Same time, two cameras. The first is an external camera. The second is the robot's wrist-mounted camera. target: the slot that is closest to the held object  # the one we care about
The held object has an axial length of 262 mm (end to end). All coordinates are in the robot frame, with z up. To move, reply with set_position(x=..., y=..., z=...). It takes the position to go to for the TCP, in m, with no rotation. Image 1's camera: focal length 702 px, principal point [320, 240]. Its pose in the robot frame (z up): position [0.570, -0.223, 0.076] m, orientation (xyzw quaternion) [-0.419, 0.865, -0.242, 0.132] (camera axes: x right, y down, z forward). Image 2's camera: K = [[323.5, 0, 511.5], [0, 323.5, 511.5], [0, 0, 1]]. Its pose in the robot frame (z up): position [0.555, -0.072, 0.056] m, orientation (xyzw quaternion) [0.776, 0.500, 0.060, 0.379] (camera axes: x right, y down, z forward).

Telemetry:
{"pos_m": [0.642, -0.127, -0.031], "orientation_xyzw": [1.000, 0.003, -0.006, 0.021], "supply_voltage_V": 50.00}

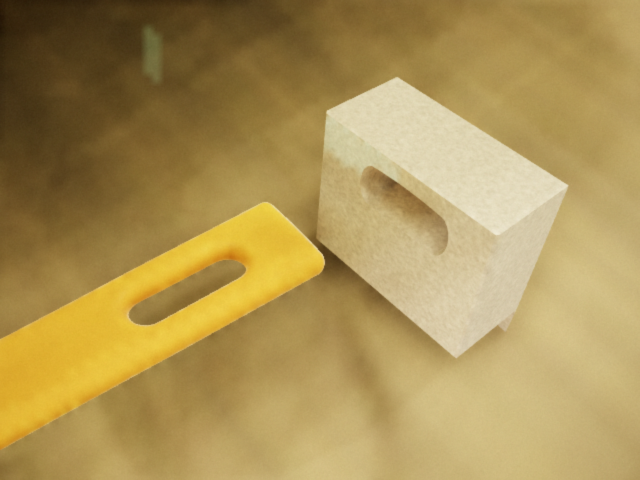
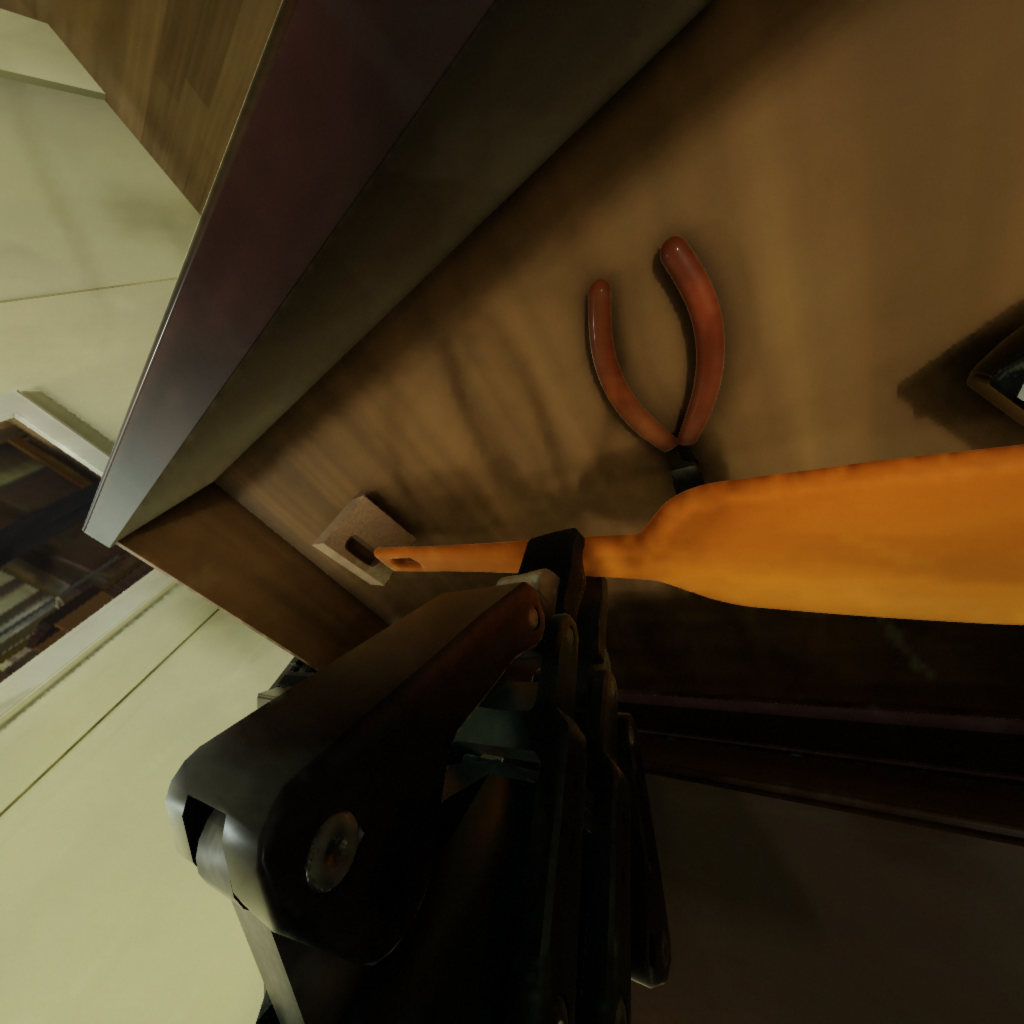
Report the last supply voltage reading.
50.00 V
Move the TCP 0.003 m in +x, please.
set_position(x=0.645, y=-0.127, z=-0.031)
